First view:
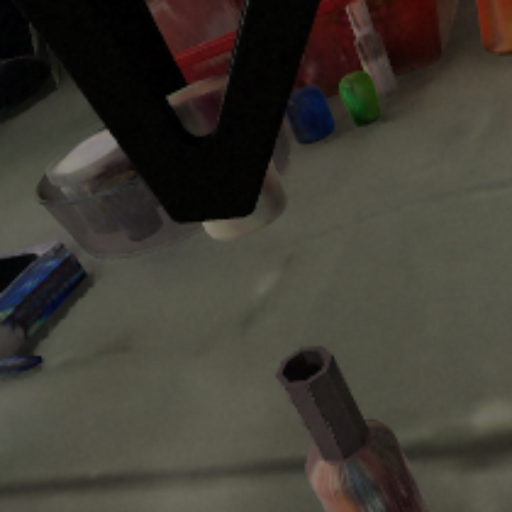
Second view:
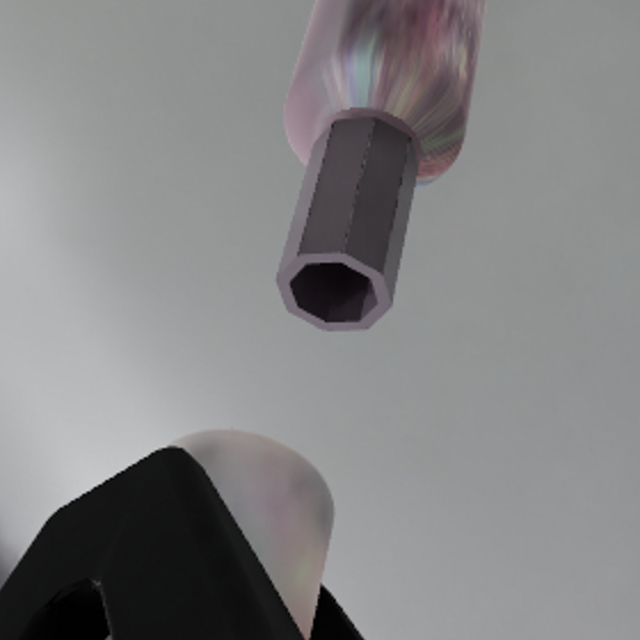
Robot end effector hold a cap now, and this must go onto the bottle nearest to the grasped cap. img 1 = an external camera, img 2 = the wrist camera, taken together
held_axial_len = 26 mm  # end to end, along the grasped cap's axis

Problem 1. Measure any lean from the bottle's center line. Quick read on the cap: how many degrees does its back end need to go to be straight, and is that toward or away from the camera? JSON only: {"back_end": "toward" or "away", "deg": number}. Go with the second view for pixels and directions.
{"back_end": "away", "deg": 3}
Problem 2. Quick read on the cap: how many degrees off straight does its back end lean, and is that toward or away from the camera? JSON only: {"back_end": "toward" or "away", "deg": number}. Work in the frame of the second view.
{"back_end": "toward", "deg": 3}
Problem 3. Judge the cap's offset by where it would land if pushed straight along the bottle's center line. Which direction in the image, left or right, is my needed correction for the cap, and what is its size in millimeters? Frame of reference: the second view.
Right, 4 mm
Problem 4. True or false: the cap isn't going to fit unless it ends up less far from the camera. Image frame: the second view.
False
